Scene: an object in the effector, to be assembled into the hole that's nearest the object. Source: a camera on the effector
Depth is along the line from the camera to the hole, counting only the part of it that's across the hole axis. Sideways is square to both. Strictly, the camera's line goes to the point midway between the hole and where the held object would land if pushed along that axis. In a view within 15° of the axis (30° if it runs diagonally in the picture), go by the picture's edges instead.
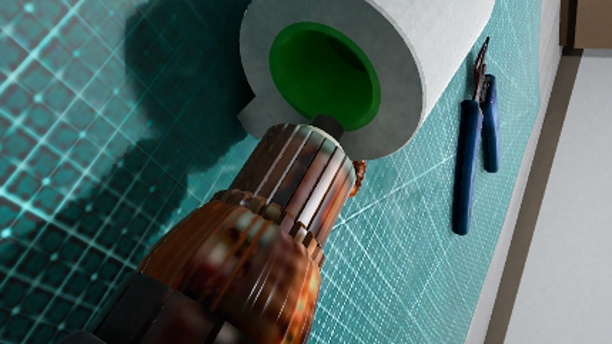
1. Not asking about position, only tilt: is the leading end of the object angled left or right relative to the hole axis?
Left
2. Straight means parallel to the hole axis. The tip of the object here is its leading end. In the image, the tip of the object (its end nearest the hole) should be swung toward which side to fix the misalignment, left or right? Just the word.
right
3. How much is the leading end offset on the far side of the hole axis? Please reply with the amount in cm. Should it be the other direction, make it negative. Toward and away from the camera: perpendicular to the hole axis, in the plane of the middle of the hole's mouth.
0.6
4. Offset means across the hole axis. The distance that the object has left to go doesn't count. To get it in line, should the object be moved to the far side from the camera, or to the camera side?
To the camera side, 6 mm.
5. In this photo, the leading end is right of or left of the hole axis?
Right
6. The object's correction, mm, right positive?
-7 mm
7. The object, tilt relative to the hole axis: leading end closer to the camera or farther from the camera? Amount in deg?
Closer, 5°
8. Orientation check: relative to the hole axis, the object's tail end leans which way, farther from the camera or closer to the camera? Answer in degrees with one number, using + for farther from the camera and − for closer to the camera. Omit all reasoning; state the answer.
5
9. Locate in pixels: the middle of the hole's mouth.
(321, 81)
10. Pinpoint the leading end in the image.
(329, 124)
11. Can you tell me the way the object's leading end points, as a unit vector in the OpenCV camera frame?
[0.49, -0.73, 0.48]
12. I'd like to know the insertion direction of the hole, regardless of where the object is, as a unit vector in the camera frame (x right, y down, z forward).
[0.57, -0.61, 0.55]
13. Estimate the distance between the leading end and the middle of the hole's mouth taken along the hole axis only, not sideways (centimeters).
0.1 cm
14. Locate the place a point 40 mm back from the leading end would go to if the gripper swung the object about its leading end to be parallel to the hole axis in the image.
(196, 282)
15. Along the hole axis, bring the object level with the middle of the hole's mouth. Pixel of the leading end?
(332, 121)
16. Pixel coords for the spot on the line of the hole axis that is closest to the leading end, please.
(318, 84)
